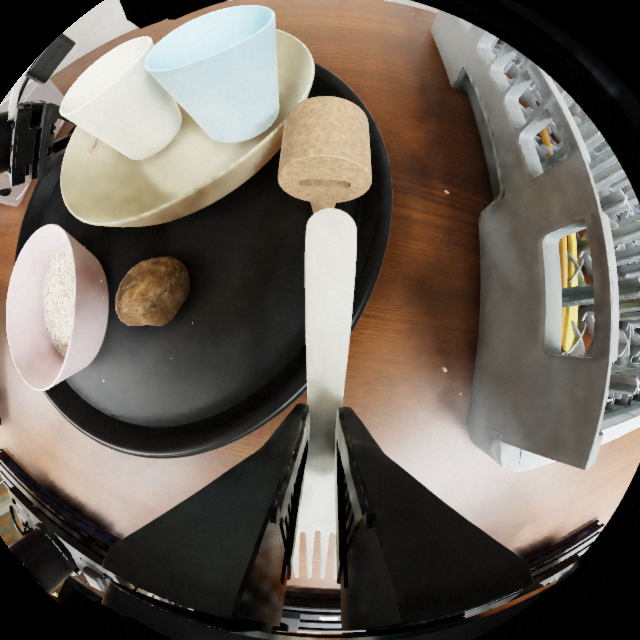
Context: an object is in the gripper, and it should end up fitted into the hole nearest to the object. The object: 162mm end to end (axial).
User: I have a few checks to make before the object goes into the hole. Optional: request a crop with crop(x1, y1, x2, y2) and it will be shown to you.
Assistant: crop(220, 150, 440, 370)
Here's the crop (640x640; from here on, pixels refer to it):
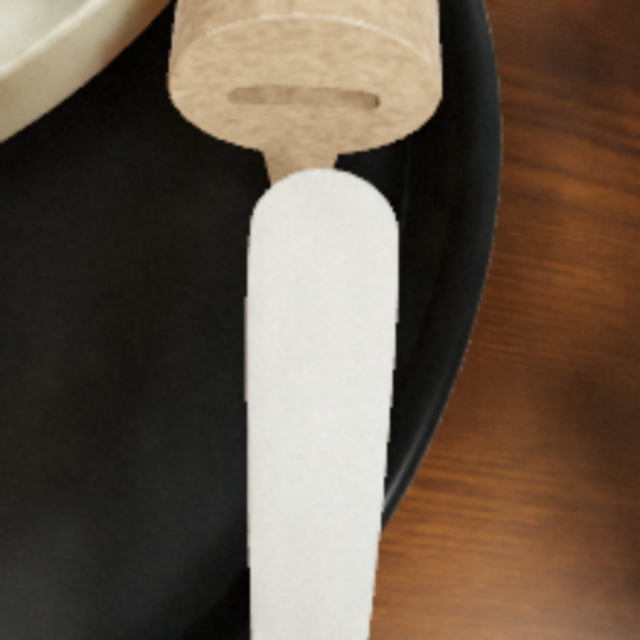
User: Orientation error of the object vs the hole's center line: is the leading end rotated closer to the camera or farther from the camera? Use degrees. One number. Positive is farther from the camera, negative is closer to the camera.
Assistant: 10
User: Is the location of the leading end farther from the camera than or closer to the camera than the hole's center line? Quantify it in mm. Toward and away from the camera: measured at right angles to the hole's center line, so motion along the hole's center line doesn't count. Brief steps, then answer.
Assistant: Leading end at (326, 171), hole at (304, 96)
Gap along the axis ≈ 10.5 mm
Pushed straight in, it lands at (327, 115)
Its miss has a component of 18.7 px farther from the camera
Scale that way ≈ 3.12 px/mm
Offset = 18.7 / 3.12 = 6.0 mm
=> 6.0 mm farther
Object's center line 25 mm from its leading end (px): (321, 312)
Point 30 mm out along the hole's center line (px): (297, 274)
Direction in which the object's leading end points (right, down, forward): [0.05, -0.98, 0.21]
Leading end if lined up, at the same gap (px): (302, 154)
